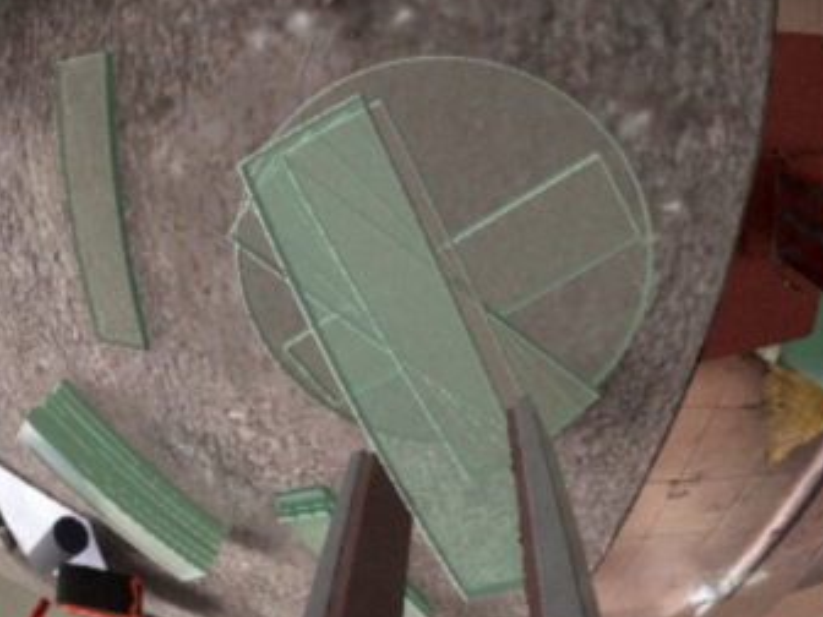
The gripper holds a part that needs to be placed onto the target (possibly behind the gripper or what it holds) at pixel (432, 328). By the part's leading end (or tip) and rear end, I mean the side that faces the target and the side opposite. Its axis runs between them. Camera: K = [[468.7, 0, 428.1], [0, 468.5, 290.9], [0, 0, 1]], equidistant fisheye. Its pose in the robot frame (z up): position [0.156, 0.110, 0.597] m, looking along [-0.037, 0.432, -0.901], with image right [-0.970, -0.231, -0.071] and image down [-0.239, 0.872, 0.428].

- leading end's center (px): [423, 393]
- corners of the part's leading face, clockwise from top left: [246, 165], [364, 97], [572, 564], [467, 590]
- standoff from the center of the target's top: 32.2 mm
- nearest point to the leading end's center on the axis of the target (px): [422, 401]
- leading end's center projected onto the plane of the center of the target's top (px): [433, 320]

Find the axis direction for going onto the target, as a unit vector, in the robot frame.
[0.00, 0.00, -1.00]

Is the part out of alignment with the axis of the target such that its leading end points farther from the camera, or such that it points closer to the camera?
farther

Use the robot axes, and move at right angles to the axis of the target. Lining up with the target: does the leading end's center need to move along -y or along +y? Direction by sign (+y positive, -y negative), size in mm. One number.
+2.4

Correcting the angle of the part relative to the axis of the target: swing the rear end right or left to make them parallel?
right

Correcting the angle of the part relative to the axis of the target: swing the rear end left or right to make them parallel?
right

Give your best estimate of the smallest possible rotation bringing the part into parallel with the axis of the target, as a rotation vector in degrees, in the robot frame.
[-11, -8, 0]

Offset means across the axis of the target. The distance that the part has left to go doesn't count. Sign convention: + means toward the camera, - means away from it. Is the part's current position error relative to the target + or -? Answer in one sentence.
The error is +.

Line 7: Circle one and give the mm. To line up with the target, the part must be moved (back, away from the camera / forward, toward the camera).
Back, away from the camera, 2.4 mm
